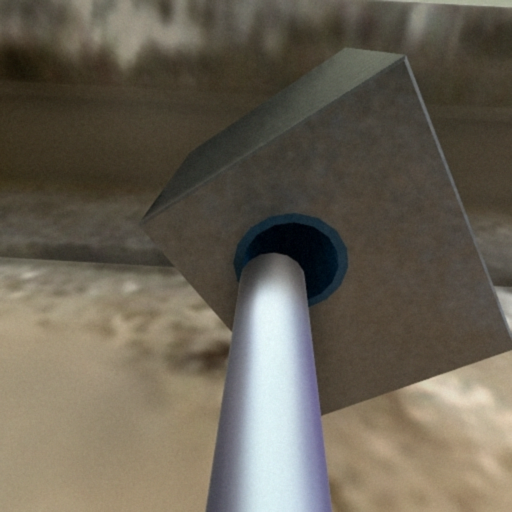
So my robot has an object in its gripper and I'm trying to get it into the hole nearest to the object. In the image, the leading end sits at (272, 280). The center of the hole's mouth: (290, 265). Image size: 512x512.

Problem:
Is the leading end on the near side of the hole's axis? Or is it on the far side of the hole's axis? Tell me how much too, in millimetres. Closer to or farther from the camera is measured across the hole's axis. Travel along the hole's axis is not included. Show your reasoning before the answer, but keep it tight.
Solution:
Leading end at (272, 280), hole at (290, 265)
Gap along the axis ≈ 1.3 mm
Pushed straight in, it lands at (272, 276)
Its miss has a component of 10.4 px to the far side
Scale that way ≈ 4.76 px/mm
Offset = 10.4 / 4.76 = 2.2 mm
Answer: 2.2 mm to the far side
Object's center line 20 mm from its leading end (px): (271, 370)
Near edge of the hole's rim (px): (289, 222)
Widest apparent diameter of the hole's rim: 96 px
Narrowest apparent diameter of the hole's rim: 80 px
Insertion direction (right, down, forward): [0.04, -0.51, 0.86]
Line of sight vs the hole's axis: 32°
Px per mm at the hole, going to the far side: 4.8
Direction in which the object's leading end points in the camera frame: [0.05, -0.52, 0.86]
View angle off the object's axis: 35°
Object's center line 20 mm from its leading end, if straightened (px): (272, 370)
